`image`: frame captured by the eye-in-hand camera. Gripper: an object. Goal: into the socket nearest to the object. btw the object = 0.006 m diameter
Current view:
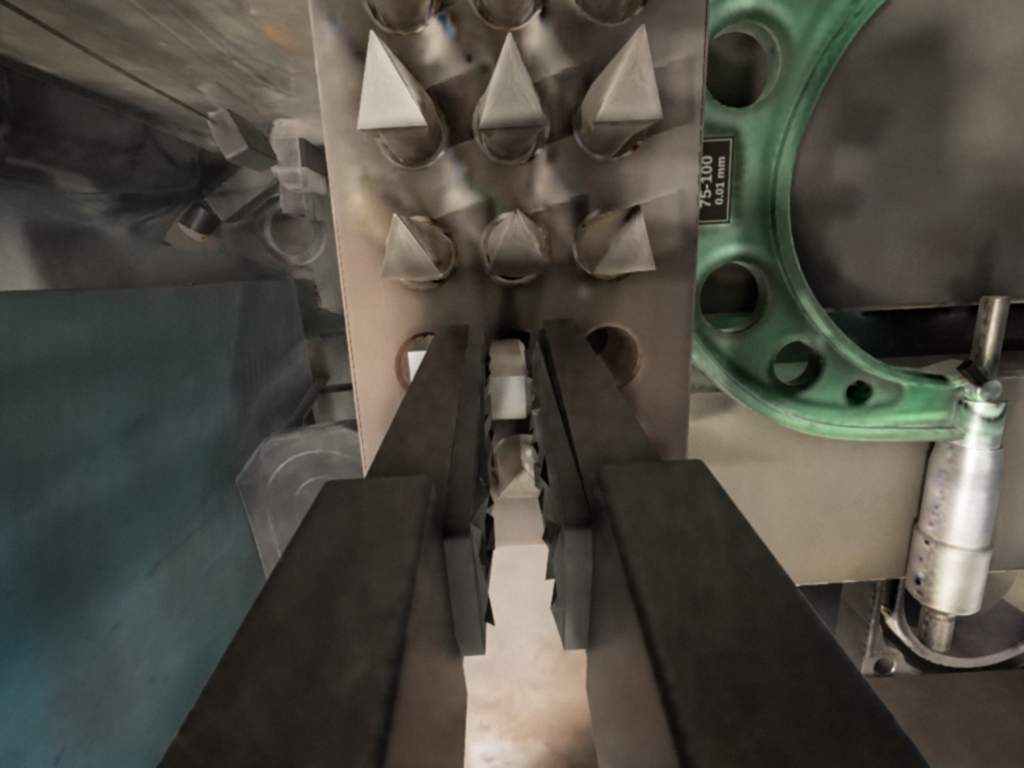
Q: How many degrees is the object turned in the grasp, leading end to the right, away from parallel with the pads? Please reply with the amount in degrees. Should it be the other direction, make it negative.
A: 0
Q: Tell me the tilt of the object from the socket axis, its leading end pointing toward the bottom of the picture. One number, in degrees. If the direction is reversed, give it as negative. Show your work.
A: Leading end at (508, 354)
20 mm back along its center line: (509, 384)
If it were straight, that would be at (509, 377)
The difference has a component of 6.8 px toward the bottom of the picture
At about 6.61 px/mm, that's 6.8 / 6.61 = 1.0 mm
Its rear end leans asin(1.0 / 20) = 3° that way, so its leading end points toward the top of the picture
Final answer: -3
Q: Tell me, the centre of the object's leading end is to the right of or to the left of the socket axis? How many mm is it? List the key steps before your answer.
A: Leading end at (508, 354), socket at (519, 362)
Gap along the axis ≈ 0.3 mm
Pushed straight in, it lands at (508, 354)
Its miss has a component of 11.1 px to the left
Scale that way ≈ 5.3 px/mm
Offset = 11.1 / 5.3 = 2.1 mm
Final answer: left, 2.1 mm
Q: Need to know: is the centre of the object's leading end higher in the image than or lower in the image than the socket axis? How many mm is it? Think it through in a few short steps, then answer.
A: Leading end at (508, 354), socket at (519, 362)
Gap along the axis ≈ 0.3 mm
Pushed straight in, it lands at (508, 354)
Its miss has a component of 8.4 px toward the top of the picture
Scale that way ≈ 5.22 px/mm
Offset = 8.4 / 5.22 = 1.6 mm
Final answer: higher, 1.6 mm
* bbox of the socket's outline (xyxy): [487, 330, 550, 393]
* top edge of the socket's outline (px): (519, 330)
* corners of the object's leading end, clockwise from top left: (491, 339), (523, 338), (524, 369), (492, 370)
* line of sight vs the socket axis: 11°
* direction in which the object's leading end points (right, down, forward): [-0.02, -0.28, 0.96]
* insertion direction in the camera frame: [-0.02, -0.23, 0.97]
